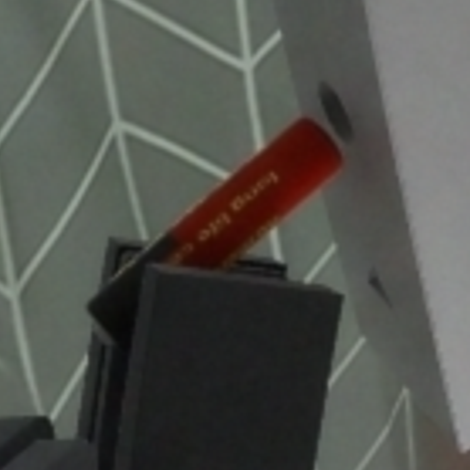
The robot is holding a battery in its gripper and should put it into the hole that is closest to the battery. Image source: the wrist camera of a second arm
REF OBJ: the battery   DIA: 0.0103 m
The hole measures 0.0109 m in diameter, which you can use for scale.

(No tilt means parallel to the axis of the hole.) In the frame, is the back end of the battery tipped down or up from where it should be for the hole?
down

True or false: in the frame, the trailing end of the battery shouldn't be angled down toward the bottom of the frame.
True

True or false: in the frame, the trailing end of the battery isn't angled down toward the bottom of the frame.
False

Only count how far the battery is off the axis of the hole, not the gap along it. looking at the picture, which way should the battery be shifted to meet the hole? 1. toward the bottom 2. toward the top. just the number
2

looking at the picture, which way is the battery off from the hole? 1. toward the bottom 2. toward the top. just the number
1

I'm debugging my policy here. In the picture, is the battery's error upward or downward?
Downward
